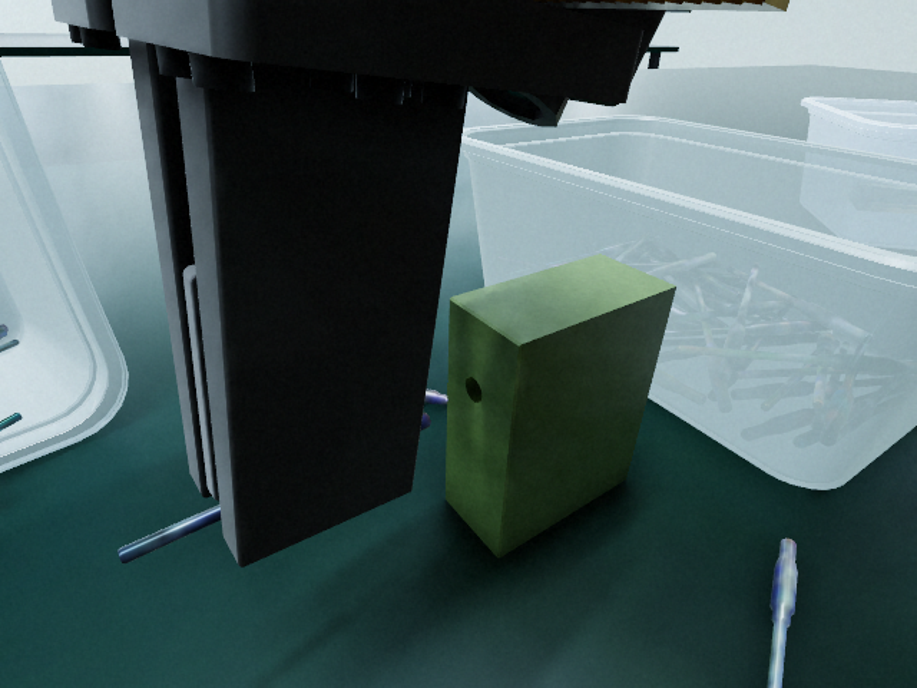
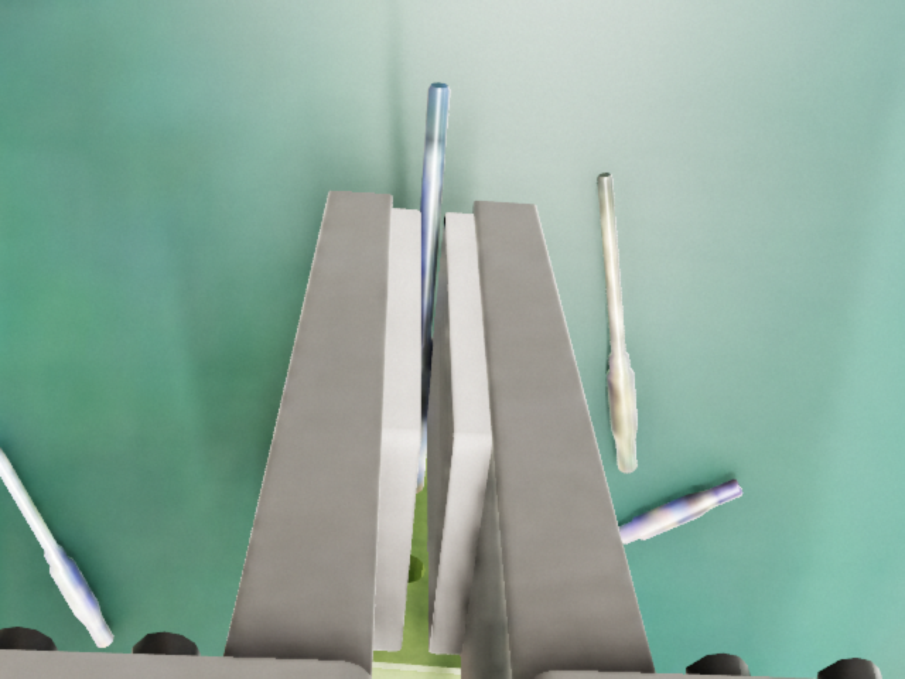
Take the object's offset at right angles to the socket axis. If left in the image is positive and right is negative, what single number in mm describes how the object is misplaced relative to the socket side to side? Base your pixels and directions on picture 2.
+0.8 mm
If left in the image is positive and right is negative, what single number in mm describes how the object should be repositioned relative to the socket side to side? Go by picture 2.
-0.8 mm
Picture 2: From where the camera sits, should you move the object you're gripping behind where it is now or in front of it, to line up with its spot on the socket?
In front
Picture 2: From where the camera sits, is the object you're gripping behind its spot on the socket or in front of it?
Behind
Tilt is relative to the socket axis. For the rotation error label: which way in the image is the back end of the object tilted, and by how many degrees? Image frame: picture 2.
Left, 4°
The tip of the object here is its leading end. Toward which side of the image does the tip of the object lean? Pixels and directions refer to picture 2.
Right
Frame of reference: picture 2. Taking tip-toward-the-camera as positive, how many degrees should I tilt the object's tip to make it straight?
3 degrees
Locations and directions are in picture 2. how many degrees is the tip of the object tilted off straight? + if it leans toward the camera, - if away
-3°
